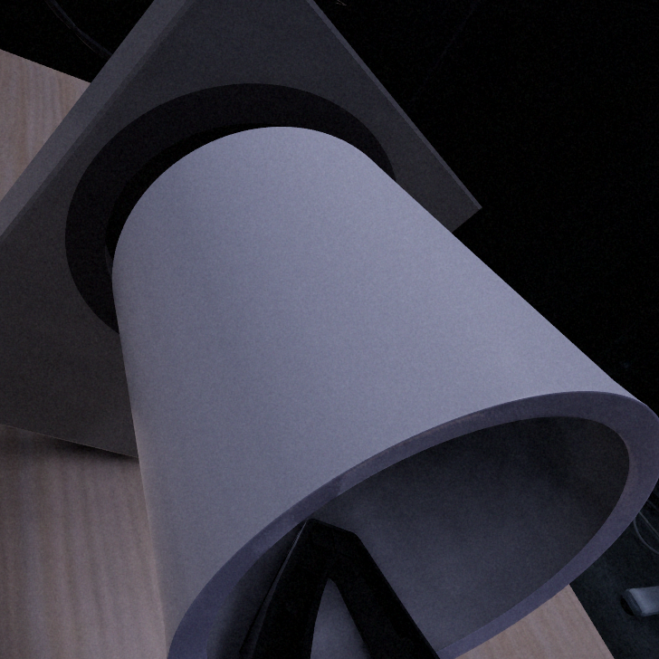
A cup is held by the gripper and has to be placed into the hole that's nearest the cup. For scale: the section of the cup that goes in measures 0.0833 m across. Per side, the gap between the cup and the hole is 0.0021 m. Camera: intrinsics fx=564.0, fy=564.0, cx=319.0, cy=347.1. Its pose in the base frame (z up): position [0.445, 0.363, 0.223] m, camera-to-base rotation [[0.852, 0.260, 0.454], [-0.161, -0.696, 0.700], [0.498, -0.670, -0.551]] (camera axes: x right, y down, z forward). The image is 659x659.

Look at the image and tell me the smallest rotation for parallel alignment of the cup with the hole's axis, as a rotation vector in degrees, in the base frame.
[8, 1, 1]
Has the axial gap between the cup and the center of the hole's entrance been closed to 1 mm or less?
No
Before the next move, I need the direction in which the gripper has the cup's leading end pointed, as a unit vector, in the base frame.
[-0.14, 0.98, -0.15]
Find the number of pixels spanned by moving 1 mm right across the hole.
3.0
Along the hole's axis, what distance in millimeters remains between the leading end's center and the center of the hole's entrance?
31 mm
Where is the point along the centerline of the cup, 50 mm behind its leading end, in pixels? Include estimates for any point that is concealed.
(335, 399)
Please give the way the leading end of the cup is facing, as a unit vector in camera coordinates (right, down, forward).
[-0.35, -0.62, 0.70]
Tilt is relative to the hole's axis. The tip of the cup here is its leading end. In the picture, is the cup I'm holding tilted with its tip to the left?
Yes
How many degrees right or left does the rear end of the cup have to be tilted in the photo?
5° left.
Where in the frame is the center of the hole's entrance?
(245, 249)
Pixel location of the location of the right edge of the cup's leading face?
(403, 223)
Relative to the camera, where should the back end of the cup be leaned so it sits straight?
Away from the camera
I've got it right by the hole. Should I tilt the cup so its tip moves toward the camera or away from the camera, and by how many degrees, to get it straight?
Tip toward the camera, 7°
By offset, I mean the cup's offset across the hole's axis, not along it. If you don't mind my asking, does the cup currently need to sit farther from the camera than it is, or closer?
farther
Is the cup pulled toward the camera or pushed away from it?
pulled
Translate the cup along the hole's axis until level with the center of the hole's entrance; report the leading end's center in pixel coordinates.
(246, 213)
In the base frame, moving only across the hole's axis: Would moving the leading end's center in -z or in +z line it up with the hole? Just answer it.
-z
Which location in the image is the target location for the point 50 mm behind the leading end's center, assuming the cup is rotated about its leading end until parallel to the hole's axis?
(322, 421)
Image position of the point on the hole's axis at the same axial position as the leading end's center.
(267, 313)
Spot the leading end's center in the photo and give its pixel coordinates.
(269, 277)
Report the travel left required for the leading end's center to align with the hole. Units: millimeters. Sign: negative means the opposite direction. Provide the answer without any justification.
4
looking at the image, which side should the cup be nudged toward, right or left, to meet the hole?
left
